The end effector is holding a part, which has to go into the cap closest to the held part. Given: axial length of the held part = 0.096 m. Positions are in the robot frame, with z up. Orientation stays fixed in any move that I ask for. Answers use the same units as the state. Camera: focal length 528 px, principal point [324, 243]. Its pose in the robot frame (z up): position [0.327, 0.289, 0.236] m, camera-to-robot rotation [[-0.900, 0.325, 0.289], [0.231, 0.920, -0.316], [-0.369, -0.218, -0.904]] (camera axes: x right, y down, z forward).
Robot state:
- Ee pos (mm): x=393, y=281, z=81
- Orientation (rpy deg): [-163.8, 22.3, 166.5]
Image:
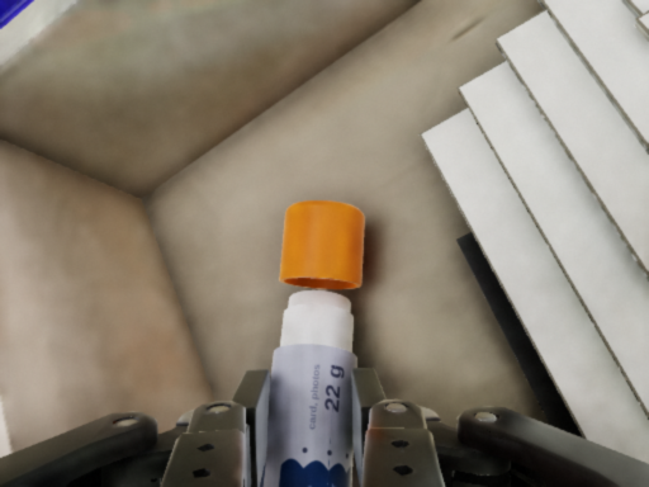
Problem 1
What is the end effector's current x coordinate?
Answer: 393 mm

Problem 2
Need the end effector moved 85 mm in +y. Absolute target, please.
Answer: x=393, y=366, z=81
